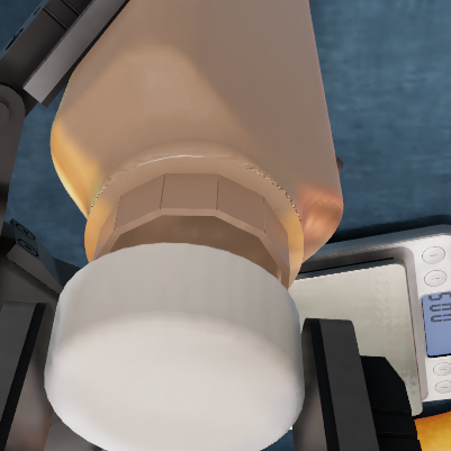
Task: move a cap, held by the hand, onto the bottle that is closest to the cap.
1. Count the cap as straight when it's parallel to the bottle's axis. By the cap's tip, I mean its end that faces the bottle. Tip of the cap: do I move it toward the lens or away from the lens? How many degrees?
Away from the lens, 7.0°
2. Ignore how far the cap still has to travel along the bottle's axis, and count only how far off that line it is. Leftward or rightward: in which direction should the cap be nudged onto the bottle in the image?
Rightward
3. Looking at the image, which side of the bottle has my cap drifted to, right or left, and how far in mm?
Left, 2 mm
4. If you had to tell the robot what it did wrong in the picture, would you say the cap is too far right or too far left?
I'd say it's too far left.
